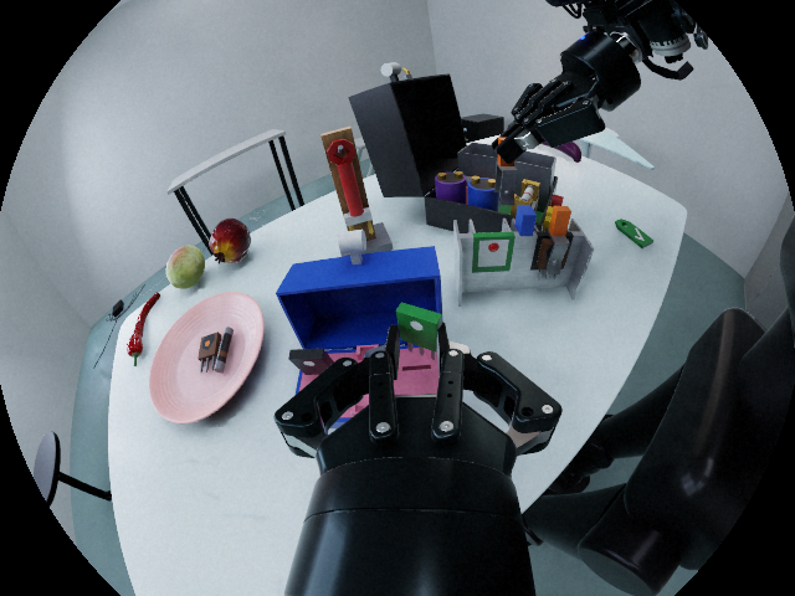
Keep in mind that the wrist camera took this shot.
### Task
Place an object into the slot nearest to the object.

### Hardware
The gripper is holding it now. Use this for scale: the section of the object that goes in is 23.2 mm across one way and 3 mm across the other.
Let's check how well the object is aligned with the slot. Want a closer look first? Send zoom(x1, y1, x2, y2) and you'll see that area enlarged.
zoom(360, 260, 490, 390)
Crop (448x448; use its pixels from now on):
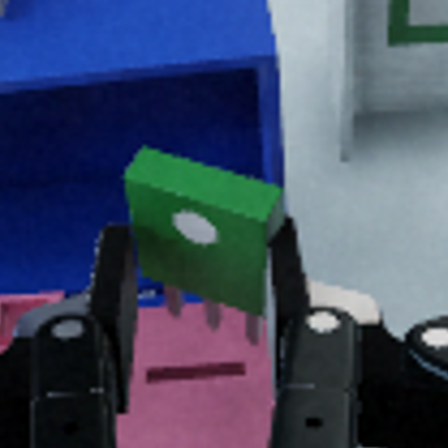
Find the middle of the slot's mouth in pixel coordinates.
[194, 372]
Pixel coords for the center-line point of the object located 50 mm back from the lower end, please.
[203, 195]
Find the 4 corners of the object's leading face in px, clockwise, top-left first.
[175, 312], [259, 342], [255, 348], [171, 318]
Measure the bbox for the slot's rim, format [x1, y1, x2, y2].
[145, 361, 244, 382]
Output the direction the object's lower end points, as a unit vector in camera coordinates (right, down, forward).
[0.11, 0.69, 0.71]
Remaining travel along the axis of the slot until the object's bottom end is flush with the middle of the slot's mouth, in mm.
16 mm
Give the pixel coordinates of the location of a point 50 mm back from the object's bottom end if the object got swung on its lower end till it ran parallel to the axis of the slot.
[196, 199]
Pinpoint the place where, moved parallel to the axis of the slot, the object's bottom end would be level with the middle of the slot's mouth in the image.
[219, 363]
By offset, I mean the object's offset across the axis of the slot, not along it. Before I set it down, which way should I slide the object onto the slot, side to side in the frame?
Left
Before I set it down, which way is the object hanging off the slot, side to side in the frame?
Right
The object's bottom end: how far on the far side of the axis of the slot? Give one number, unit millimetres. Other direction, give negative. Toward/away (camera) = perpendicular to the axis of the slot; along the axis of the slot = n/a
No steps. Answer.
1
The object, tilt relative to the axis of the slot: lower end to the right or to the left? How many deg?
Left, 2°
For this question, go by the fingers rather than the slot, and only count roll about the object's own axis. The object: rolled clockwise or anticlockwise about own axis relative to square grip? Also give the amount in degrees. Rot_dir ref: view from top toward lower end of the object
Clockwise, 26°
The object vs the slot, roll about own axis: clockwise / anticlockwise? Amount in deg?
Clockwise, 27°
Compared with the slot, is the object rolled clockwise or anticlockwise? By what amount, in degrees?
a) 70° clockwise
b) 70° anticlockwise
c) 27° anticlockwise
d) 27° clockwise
d
